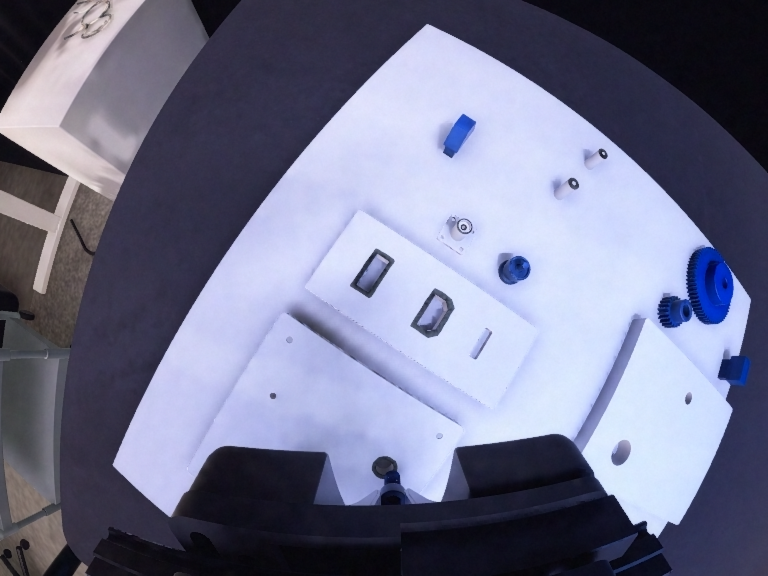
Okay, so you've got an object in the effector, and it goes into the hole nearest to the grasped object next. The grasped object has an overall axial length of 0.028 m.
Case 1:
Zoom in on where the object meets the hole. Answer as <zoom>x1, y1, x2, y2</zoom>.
<zoom>340, 430, 440, 530</zoom>
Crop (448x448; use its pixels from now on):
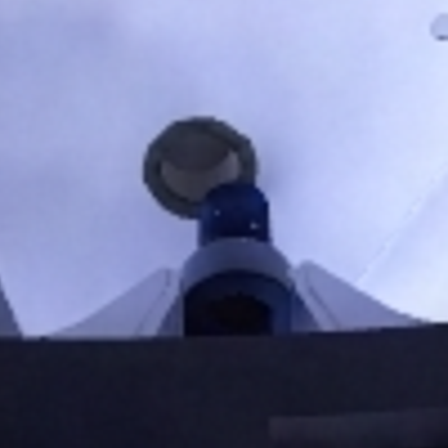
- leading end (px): (233, 209)
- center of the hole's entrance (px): (200, 170)
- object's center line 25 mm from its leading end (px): (237, 309)
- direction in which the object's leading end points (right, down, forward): [0.01, 0.11, 0.99]
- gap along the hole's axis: 0.7 mm
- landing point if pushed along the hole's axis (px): (233, 207)
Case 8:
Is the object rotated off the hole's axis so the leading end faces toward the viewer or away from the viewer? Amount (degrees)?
toward, 1°
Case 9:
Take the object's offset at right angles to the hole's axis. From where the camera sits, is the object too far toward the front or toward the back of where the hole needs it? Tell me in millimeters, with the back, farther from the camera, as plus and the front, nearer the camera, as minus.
+5.4 mm
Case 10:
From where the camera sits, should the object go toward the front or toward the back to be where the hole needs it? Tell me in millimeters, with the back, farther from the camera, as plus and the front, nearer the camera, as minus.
-5.4 mm
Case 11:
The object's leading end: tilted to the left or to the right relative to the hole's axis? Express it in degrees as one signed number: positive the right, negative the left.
4
